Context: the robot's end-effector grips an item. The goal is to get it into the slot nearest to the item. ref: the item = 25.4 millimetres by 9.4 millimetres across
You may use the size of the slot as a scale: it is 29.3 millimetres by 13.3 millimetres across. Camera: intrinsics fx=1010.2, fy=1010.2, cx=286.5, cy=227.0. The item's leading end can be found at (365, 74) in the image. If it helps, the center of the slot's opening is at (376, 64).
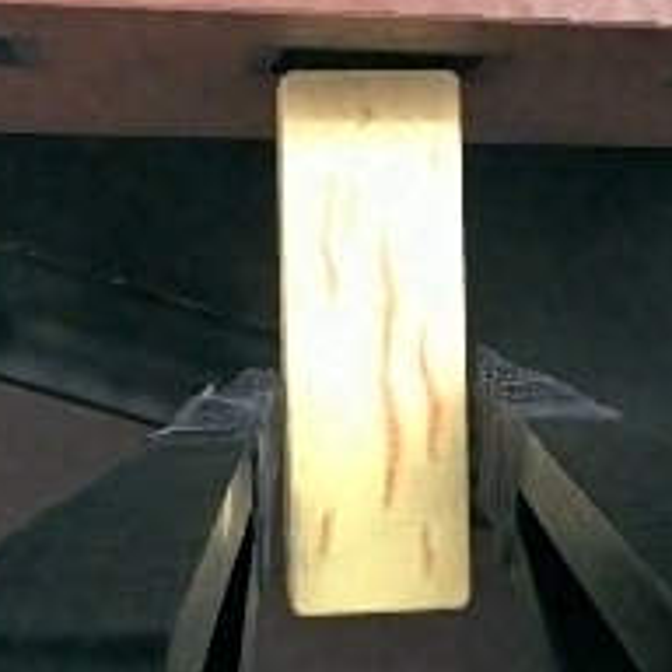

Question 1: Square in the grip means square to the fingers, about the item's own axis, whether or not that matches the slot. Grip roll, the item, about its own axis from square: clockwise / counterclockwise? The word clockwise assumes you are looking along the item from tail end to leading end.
clockwise
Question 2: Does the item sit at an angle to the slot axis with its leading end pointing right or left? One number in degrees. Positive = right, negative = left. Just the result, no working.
0
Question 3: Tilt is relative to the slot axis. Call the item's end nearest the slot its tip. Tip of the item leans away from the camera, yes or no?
No
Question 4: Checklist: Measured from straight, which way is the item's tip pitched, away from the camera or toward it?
The tip is pitched 5° toward the camera.
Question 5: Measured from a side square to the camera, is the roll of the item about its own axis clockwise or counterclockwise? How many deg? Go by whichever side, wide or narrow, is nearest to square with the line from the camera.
9° clockwise
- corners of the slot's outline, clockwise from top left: (281, 48), (490, 55), (460, 79), (269, 73)
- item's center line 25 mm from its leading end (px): (369, 248)
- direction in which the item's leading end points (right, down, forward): [-0.02, -1.00, 0.01]
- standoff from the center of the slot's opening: 1.3 mm
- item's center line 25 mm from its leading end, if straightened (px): (367, 248)
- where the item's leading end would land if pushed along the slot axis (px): (365, 65)
